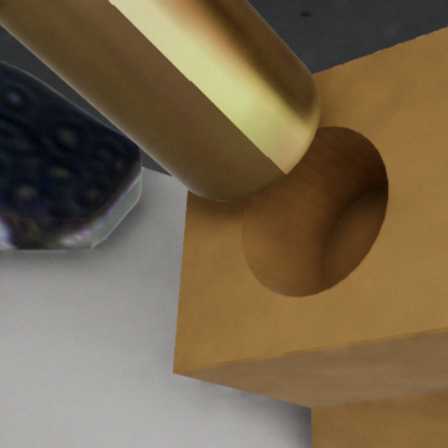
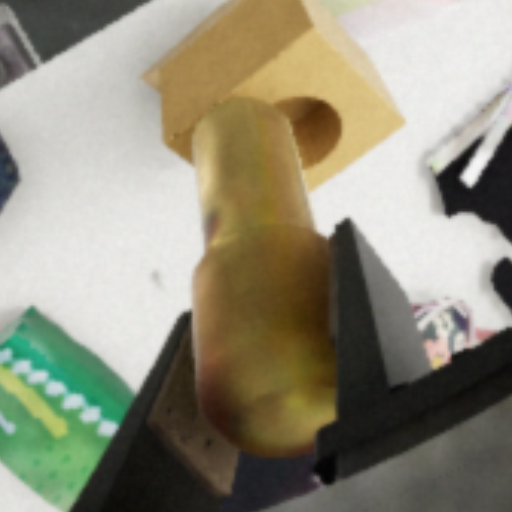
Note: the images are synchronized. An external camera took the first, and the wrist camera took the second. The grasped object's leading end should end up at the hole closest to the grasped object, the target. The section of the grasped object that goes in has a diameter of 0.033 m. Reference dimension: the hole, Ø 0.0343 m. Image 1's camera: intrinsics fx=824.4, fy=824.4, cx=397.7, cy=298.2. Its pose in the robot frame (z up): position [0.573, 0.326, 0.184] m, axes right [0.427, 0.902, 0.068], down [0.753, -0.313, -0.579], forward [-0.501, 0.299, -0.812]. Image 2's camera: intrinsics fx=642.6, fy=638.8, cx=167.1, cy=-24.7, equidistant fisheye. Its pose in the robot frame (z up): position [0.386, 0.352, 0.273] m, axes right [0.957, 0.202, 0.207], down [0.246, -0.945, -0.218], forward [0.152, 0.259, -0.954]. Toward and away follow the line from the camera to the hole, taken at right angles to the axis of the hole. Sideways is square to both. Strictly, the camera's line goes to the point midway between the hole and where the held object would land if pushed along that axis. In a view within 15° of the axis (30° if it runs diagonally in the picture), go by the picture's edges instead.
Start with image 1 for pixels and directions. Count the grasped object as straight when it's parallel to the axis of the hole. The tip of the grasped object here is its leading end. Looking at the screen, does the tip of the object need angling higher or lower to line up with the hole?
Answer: Higher
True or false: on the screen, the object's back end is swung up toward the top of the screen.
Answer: True
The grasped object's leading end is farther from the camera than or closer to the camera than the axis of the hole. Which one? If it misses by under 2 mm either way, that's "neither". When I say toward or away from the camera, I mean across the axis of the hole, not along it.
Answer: farther
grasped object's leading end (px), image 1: x=252, y=133
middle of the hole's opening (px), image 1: x=311, y=210
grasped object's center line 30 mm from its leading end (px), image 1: x=150, y=30
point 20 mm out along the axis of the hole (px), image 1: x=241, y=169
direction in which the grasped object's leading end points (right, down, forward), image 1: [0.43, 0.42, 0.80]
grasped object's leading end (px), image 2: x=241, y=139
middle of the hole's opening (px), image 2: x=294, y=136
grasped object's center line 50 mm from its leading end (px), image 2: x=257, y=229
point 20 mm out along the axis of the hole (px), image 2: x=306, y=174
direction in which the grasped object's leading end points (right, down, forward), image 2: [0.02, -0.25, 0.97]
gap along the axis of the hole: 6 mm
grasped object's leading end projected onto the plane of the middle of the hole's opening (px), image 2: x=239, y=128
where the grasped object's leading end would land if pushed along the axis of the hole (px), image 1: x=270, y=145
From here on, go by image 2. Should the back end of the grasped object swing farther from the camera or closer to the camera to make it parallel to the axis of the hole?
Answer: farther
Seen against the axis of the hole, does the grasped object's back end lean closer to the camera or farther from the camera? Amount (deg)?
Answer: closer, 11°
